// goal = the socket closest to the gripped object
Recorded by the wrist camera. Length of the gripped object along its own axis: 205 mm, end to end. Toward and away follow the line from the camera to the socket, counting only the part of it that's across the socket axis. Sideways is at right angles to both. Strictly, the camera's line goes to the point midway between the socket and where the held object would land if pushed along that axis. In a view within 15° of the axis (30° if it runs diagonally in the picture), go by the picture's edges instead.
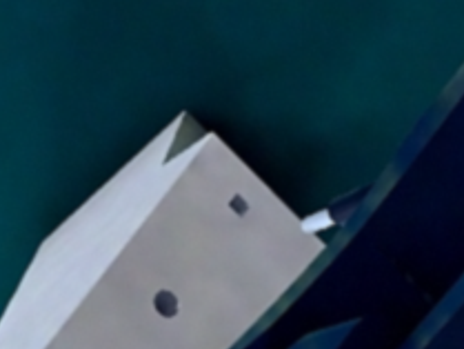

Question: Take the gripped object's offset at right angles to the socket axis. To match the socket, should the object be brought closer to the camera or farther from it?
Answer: Closer
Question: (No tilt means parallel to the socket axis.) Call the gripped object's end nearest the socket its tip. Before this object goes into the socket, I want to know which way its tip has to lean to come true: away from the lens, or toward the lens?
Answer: Toward the lens
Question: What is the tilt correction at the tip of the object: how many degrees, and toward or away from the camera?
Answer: 10° toward the camera
